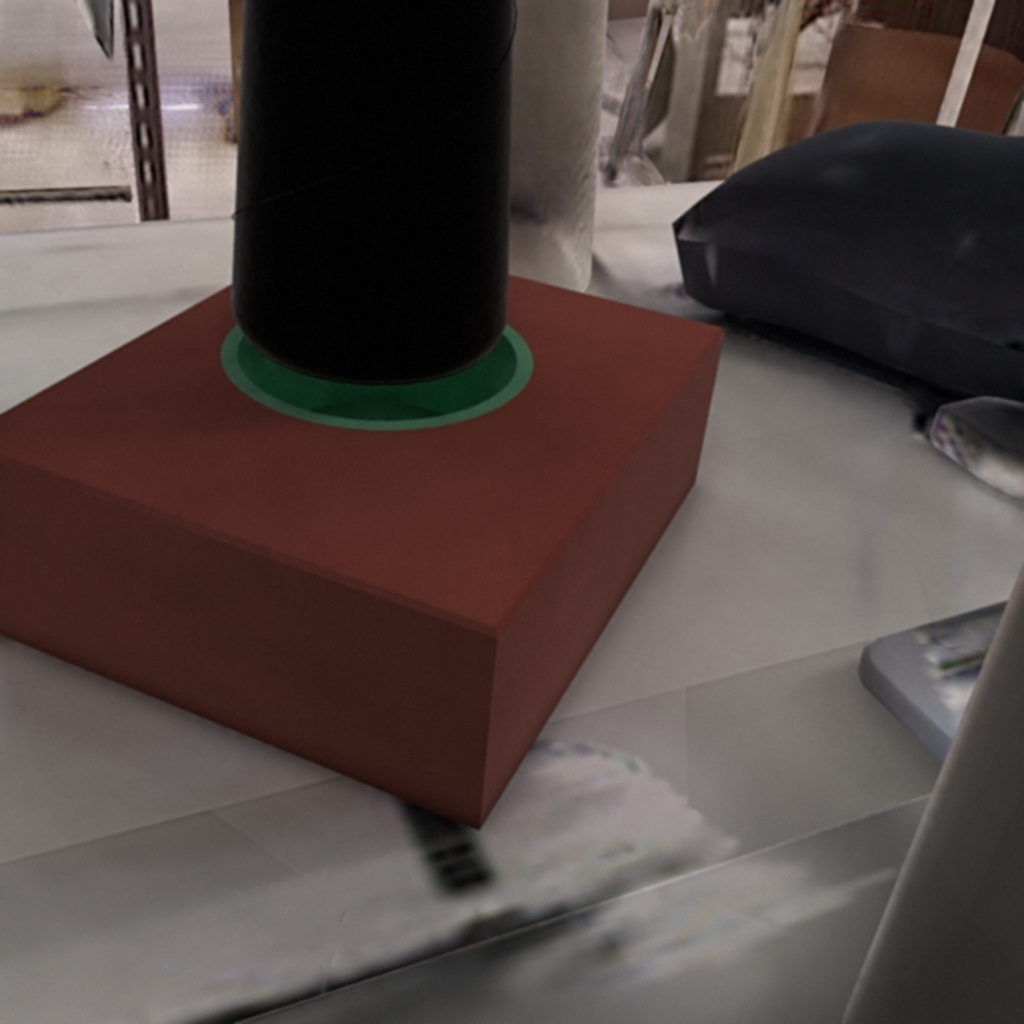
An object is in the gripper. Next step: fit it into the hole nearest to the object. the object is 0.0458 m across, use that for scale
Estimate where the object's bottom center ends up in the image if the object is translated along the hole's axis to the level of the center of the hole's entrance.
(370, 345)

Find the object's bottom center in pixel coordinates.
(370, 329)

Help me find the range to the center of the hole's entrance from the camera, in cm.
20.4 cm

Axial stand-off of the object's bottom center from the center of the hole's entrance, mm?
3.0 mm

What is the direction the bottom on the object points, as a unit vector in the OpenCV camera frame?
[-0.10, 0.83, 0.55]

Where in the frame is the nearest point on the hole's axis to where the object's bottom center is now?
(379, 335)

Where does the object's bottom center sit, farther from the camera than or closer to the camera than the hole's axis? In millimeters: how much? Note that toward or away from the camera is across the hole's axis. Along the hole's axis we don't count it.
Farther, 2.2 mm

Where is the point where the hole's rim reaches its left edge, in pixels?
(235, 347)

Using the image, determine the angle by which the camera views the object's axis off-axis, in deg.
64.7 degrees

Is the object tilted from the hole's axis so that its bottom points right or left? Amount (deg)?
Left, 1.0 degrees

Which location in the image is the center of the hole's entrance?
(378, 351)
